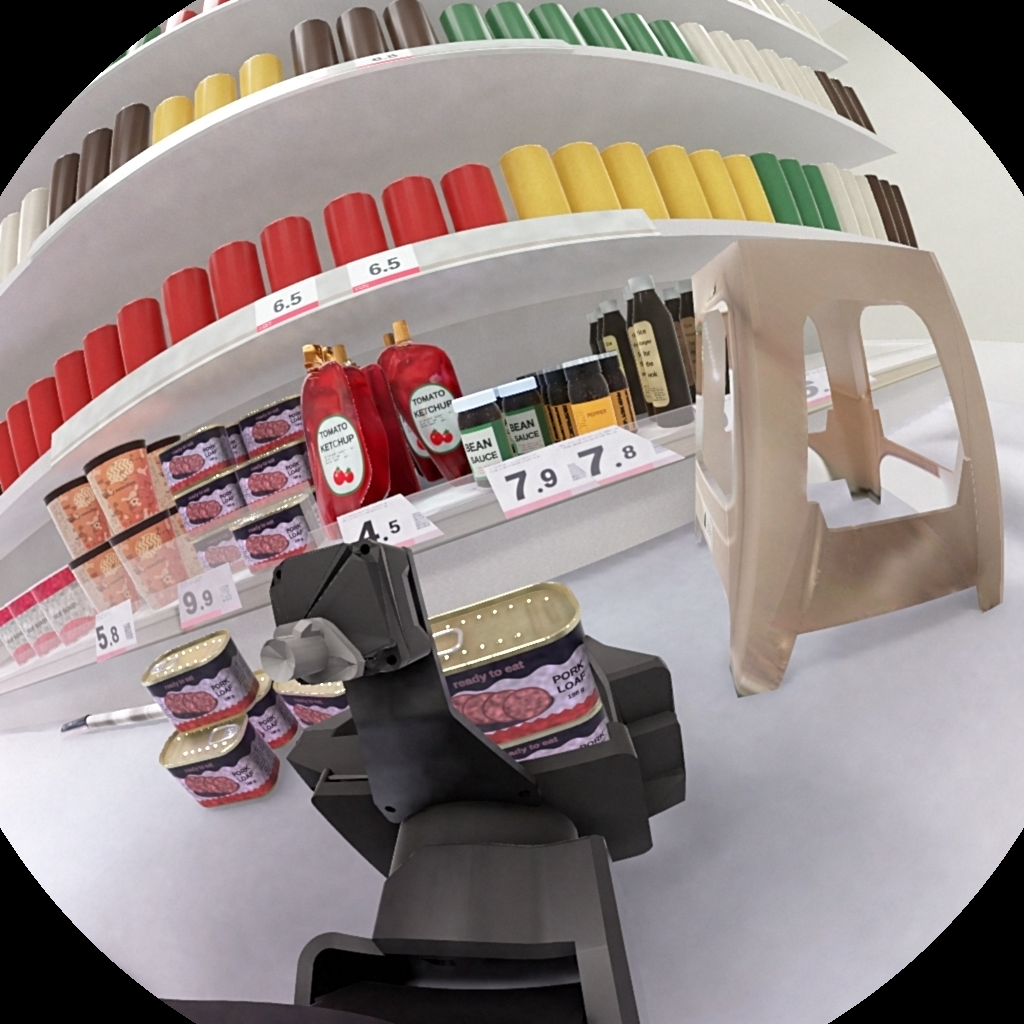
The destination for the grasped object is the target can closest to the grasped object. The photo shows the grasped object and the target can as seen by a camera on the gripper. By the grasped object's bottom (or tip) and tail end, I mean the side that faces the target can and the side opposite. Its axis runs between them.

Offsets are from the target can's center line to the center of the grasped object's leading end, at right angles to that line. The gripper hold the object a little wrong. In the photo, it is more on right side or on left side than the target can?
Left side
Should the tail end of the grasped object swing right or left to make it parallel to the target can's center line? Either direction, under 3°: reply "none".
none
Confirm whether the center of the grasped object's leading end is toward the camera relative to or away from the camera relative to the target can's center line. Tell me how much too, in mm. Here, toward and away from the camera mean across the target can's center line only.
toward, 6.2 mm
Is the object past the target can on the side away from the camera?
No
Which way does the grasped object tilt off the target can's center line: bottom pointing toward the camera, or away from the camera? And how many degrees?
toward, 1.9°
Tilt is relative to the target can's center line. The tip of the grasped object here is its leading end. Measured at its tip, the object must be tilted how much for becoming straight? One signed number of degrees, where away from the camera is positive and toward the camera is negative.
+1.9°
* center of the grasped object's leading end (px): x=514, y=709
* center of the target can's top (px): x=516, y=703
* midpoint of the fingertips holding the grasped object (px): x=495, y=669
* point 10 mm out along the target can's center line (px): x=512, y=692
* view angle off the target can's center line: 47.6°
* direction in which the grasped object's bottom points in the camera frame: [0.30, 0.92, 0.26]
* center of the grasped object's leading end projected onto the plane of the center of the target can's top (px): x=515, y=712
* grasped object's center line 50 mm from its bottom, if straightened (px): x=487, y=642
